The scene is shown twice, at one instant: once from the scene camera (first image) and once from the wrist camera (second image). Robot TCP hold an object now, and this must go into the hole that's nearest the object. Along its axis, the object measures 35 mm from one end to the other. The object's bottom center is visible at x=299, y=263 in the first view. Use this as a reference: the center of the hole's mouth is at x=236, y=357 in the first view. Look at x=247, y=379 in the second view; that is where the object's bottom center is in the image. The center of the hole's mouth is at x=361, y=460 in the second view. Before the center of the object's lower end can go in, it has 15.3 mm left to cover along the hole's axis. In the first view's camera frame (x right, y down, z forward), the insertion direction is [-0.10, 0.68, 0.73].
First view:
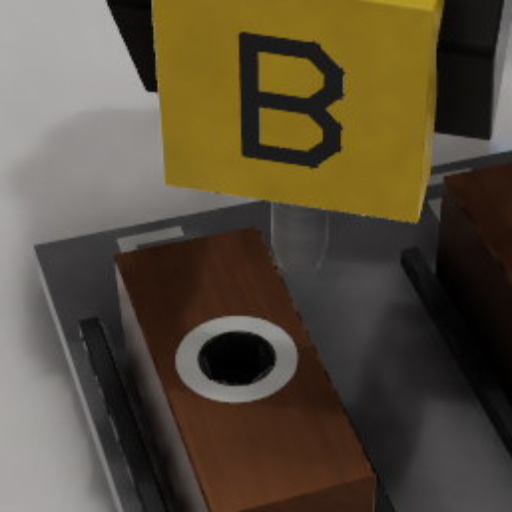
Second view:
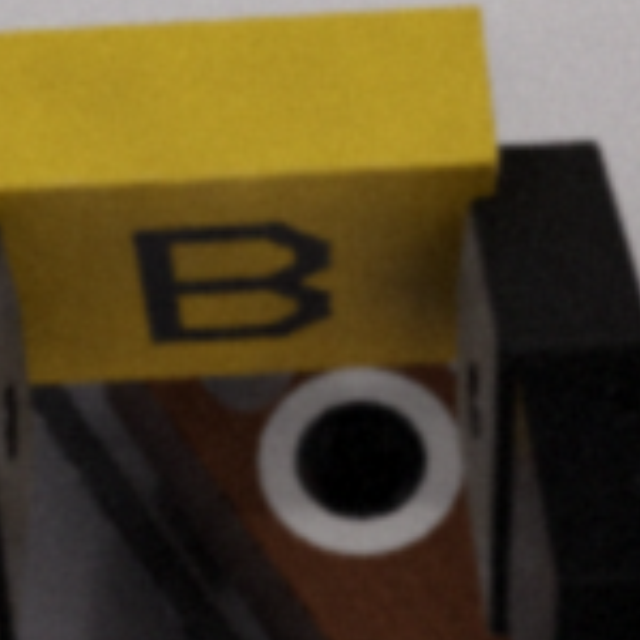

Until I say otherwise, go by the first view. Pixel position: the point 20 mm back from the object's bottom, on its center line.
x=300, y=105

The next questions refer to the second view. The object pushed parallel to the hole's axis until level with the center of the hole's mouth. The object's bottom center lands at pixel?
x=255, y=477

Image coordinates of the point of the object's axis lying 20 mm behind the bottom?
x=234, y=234

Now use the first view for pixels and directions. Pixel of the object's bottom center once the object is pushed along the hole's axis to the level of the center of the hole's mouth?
x=299, y=361

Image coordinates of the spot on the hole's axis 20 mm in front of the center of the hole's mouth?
x=229, y=225

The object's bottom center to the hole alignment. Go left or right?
left

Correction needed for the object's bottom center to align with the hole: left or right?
left

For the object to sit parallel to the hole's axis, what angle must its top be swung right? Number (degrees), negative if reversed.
-1

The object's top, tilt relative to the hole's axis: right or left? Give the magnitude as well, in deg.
right, 1°

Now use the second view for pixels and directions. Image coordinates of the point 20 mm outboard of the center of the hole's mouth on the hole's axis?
x=363, y=325

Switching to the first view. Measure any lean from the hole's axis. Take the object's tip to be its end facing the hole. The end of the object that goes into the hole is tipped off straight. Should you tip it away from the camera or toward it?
away

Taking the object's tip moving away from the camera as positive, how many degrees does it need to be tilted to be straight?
3°

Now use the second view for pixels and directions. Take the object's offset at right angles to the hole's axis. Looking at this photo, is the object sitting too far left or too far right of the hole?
It's sitting too far left.
